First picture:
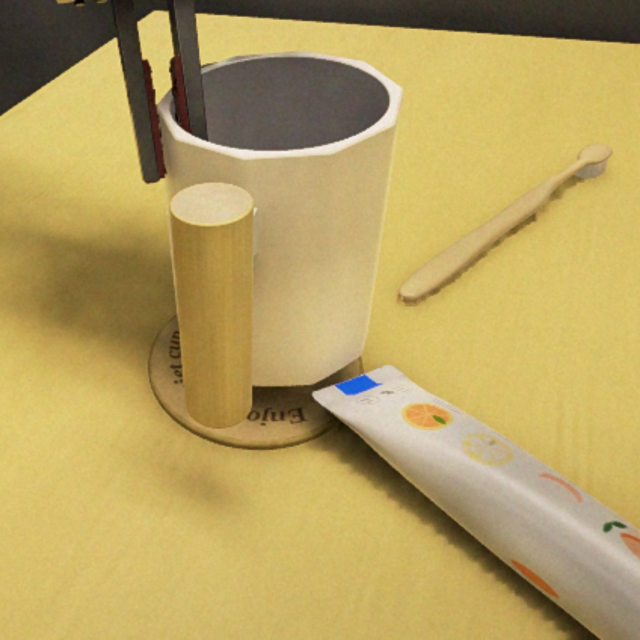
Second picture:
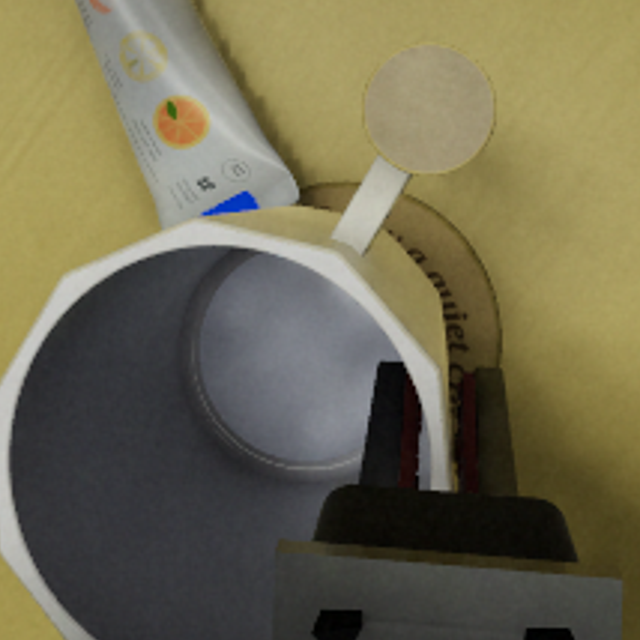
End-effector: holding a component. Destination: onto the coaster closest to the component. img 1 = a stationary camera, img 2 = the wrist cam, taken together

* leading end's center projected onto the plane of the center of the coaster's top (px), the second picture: [319, 332]
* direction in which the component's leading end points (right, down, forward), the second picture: [0.11, 0.06, 0.99]
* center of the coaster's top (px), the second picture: [345, 335]
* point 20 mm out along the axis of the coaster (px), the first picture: [253, 326]
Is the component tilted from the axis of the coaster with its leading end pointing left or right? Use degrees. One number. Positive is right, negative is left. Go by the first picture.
+0.6
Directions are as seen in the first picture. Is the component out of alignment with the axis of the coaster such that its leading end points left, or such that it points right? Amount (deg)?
right, 0.6°
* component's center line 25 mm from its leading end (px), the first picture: [272, 274]
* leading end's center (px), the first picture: [272, 317]
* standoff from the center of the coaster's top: 25 mm
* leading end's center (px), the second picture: [307, 347]
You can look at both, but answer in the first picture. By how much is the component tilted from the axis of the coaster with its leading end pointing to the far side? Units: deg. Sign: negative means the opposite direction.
+1.0
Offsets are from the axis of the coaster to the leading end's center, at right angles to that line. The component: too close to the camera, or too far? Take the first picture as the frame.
Too far
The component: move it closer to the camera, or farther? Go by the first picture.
Closer
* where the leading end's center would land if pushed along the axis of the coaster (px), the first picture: [270, 355]
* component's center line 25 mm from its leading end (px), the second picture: [292, 365]
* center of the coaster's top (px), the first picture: [252, 357]
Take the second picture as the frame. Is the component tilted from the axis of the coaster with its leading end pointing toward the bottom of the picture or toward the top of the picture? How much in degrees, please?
down, 0.8°
